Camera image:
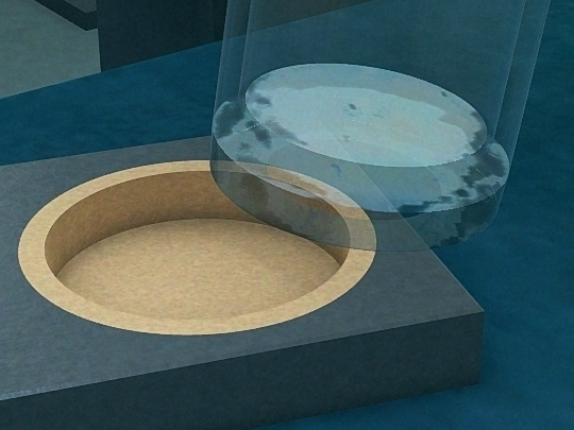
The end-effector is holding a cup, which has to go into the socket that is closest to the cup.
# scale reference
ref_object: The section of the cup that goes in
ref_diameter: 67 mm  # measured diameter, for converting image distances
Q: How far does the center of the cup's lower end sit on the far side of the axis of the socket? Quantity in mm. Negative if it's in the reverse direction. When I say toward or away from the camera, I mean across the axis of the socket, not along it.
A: +14.2
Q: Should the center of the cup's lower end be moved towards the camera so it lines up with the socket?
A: yes
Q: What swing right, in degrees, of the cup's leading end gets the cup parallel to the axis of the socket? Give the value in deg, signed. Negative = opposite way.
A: +8
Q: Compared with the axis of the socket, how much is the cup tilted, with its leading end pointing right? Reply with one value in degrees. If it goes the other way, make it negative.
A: -8
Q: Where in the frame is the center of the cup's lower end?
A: (353, 180)
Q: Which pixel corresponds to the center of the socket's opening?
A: (197, 238)
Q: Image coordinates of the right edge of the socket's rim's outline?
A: (350, 237)
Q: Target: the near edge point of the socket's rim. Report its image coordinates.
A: (190, 319)
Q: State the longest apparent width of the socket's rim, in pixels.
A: 305 px
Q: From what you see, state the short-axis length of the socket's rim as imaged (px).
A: 148 px
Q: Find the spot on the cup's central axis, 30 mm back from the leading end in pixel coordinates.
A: (375, 58)
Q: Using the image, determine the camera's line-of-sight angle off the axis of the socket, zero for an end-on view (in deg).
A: 61°
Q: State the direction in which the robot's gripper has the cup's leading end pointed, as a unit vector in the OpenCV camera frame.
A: [-0.12, 0.86, 0.49]
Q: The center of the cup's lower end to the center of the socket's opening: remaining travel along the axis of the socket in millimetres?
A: 7.0 mm
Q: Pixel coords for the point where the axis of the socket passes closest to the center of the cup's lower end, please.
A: (196, 210)
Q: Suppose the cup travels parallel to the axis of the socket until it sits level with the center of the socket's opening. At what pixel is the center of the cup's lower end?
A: (352, 207)
